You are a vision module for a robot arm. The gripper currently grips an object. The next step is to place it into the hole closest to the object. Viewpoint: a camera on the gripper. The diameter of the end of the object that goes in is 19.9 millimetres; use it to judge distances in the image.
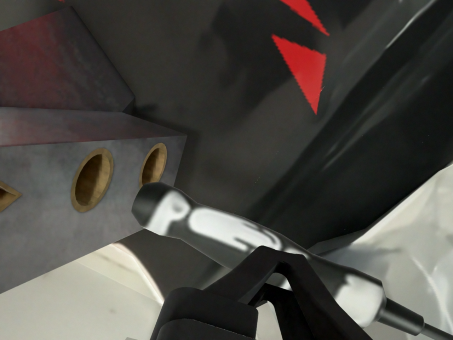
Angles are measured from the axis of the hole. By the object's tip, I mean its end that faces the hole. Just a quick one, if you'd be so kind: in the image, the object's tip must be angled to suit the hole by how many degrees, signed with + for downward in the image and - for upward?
+3.0°

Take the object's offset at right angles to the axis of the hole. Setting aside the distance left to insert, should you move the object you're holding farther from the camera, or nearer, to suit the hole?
Nearer

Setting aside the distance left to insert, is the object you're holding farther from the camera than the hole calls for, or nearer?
Farther

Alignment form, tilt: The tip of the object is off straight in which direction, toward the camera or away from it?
The tip is off straight by 9.8° toward the camera.

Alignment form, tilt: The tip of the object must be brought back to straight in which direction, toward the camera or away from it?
The tip must be brought back 9.8° away from the camera.

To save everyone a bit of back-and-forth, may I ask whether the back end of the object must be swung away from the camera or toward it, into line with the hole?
Toward
